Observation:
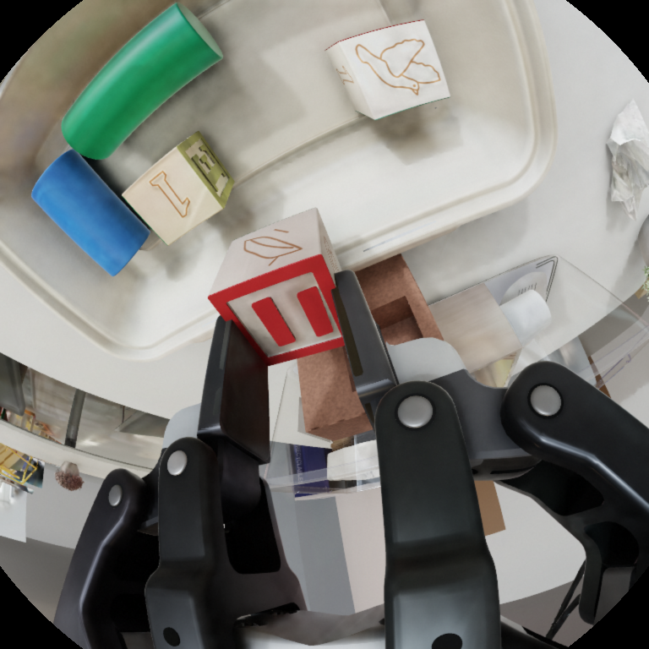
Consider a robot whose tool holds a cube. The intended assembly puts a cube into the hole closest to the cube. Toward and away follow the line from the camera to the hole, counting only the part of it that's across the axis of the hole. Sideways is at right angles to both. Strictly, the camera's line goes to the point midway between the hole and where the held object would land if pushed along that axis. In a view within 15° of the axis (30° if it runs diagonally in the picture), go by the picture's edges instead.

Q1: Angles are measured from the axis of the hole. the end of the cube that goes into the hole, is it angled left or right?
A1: left

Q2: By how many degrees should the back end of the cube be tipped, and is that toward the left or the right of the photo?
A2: 12°, toward the left.

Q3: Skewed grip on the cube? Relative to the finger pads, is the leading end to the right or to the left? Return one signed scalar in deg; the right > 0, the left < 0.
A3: 2

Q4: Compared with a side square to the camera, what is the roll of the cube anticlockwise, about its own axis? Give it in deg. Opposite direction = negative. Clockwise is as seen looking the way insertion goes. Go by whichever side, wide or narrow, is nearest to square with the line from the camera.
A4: -19

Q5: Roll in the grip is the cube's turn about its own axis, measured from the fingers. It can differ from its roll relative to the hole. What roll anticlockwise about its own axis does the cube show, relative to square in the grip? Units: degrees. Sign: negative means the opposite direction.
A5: -5

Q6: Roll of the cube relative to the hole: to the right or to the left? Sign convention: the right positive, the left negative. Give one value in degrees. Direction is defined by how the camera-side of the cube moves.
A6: -1

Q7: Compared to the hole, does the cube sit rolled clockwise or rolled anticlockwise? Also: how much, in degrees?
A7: 1° clockwise

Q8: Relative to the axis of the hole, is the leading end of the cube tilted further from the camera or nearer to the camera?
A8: Nearer

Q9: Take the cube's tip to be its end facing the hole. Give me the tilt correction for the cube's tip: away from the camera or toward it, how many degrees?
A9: Away from the camera, 6°
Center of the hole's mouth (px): (380, 341)
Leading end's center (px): (307, 320)
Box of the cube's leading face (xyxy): [263, 280, 358, 367]
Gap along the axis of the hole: 37.6 mm
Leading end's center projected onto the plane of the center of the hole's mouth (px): (352, 363)
